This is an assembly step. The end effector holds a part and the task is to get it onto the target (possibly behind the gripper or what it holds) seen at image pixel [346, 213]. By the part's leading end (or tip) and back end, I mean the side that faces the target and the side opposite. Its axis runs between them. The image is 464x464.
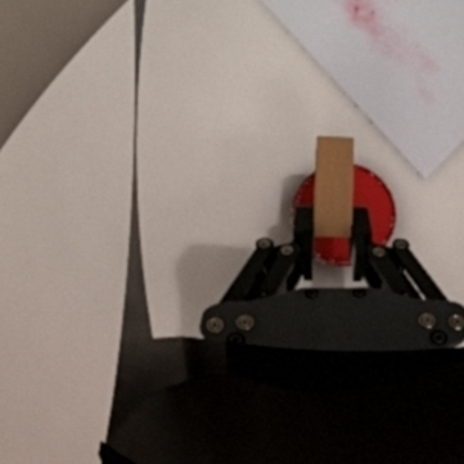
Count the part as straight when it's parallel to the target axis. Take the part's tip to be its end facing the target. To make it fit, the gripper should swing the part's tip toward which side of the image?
Left

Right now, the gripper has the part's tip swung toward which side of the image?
Right

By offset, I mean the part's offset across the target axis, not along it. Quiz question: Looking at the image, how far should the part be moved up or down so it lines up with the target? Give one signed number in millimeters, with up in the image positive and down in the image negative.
-8 mm

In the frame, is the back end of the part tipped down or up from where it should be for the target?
down

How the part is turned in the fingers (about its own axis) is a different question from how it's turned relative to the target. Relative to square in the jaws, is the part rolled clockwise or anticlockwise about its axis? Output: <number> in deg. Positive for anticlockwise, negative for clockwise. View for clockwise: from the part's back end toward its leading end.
-1
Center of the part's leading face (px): [331, 191]
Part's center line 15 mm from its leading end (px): [332, 189]
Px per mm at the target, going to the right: 1.6

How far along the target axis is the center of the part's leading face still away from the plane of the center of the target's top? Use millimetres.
Hard to tell when looking along the axis: about 26 to 51 mm. A side view would help.
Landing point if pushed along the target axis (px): [322, 199]
